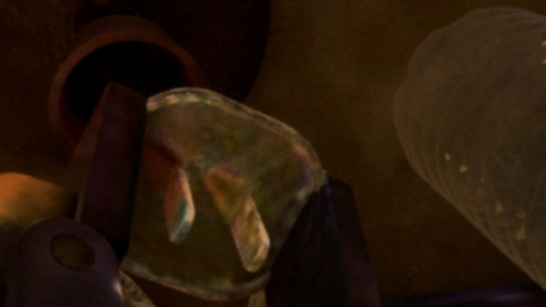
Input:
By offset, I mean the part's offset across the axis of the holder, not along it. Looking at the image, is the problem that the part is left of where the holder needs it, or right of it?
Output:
It's right of it.
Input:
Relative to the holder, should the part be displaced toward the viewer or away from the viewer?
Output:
Toward the viewer
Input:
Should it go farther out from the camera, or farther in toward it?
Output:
Farther in toward the camera, 13 mm.
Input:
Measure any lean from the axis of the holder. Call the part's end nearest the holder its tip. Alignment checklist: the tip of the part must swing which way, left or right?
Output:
left
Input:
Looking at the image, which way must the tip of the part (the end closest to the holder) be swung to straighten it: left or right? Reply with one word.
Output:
left
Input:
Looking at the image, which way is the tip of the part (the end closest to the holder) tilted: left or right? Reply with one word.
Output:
right
